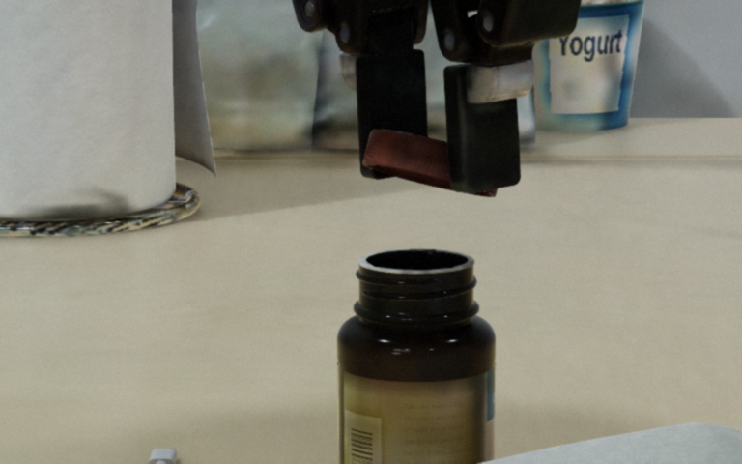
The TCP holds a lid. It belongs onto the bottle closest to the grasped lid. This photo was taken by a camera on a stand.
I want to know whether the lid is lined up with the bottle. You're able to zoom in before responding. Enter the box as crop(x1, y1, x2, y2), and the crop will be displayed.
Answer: crop(340, 110, 570, 340)
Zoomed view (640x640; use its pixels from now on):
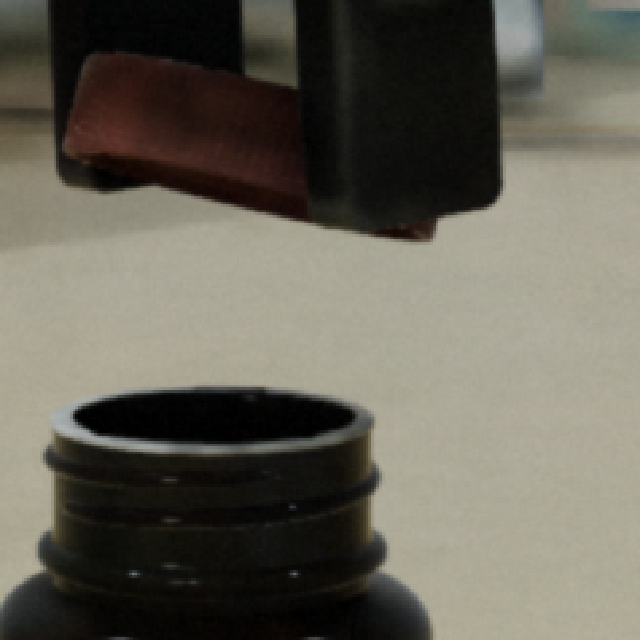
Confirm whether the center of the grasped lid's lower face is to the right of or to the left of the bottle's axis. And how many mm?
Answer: right, 3.7 mm
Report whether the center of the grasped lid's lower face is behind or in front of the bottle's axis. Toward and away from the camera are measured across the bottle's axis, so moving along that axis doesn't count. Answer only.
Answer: behind
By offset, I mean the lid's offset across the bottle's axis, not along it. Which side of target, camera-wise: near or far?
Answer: Far.
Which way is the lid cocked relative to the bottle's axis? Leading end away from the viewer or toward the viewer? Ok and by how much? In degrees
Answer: toward, 14°
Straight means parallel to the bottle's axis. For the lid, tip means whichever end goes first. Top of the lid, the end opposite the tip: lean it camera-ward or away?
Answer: Camera-ward
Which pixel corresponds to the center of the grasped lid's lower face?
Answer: (246, 196)
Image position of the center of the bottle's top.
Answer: (211, 416)
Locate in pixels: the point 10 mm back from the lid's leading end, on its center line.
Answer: (268, 105)
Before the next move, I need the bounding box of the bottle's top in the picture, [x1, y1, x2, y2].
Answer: [48, 384, 375, 448]
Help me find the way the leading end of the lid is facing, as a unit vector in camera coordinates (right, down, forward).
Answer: [-0.24, 0.97, -0.05]
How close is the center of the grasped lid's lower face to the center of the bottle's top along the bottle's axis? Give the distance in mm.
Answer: 23.0 mm
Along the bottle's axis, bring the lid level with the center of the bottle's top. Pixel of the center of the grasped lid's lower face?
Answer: (246, 405)
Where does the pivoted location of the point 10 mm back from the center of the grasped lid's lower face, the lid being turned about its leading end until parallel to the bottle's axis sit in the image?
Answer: (247, 104)
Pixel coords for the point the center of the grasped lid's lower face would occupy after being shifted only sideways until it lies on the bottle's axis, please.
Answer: (212, 204)
